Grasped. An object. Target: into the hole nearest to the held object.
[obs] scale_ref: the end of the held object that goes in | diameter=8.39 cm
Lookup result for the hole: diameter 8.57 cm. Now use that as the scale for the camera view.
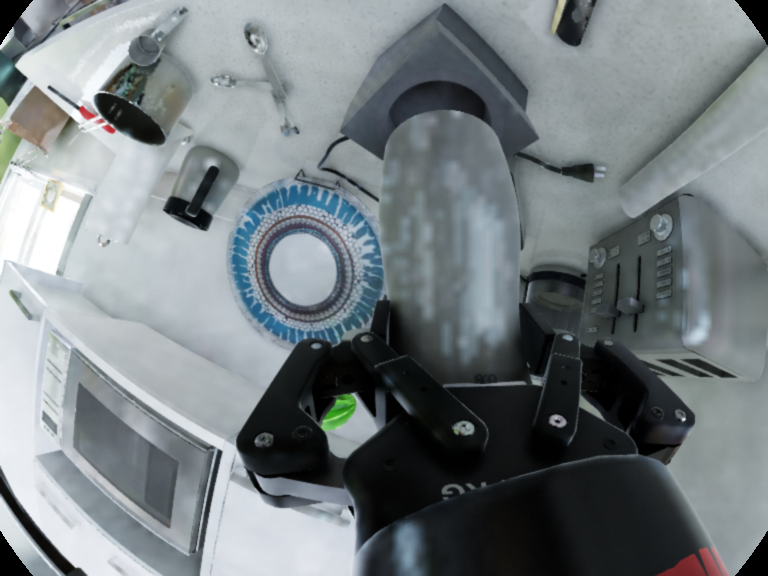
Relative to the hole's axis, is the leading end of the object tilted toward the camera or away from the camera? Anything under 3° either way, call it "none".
toward
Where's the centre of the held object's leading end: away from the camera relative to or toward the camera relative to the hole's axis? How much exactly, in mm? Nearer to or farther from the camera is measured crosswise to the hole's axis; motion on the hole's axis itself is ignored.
toward, 6.1 mm
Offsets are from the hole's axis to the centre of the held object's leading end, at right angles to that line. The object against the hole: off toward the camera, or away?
toward the camera
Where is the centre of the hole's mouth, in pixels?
[439, 127]
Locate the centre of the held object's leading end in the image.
[442, 151]
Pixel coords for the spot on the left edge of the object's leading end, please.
[388, 157]
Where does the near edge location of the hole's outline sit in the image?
[433, 80]
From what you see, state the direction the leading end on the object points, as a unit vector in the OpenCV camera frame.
[0.03, -0.94, 0.33]
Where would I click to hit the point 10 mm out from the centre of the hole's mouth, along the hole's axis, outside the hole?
[440, 134]
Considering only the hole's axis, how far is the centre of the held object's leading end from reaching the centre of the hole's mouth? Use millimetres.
43.8 mm
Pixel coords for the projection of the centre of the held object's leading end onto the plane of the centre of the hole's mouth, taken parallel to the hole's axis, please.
[439, 121]
